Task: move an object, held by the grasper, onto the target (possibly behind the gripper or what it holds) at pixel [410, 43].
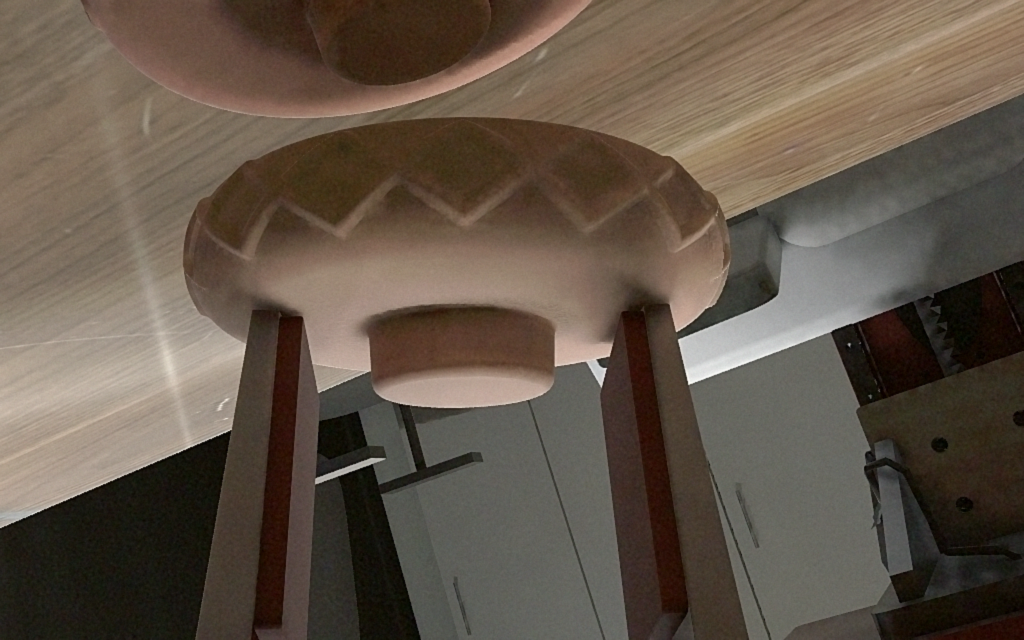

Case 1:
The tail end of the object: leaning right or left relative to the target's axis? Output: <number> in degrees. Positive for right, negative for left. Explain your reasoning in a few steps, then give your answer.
Leading end at [459, 217]
20 mm back along its center line: [462, 349]
If it were straight, that would be at [499, 343]
The difference has a component of 36.4 px left
At about 7.02 px/mm, that's 36.4 / 7.02 = 5.2 mm
Its tail end leans asin(5.2 / 20) = 15° that way, so its leading end points right
So: -15
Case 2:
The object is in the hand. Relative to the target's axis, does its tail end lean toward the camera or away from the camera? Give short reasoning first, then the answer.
If it were straight, the object would be seen about 70° from end-on
It's seen about 69° from end-on
Its tail end leans 70 - 69 = 1° toward the camera, so its leading end points away from the camera
So: toward
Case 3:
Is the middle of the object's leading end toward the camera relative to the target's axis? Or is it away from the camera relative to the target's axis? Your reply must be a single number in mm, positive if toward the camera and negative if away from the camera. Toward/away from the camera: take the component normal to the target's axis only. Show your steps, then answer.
Leading end at [459, 217], target at [410, 43]
Gap along the axis ≈ 25.4 mm
Pushed straight on, it lands at [412, 67]
Its miss has a component of 23.0 px away from the camera
Scale that way ≈ 3.33 px/mm
Offset = 23.0 / 3.33 = 6.9 mm
So: -6.9
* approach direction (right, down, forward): [-0.30, -0.93, 0.23]
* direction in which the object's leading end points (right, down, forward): [-0.04, -0.97, 0.26]
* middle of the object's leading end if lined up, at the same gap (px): [459, 199]
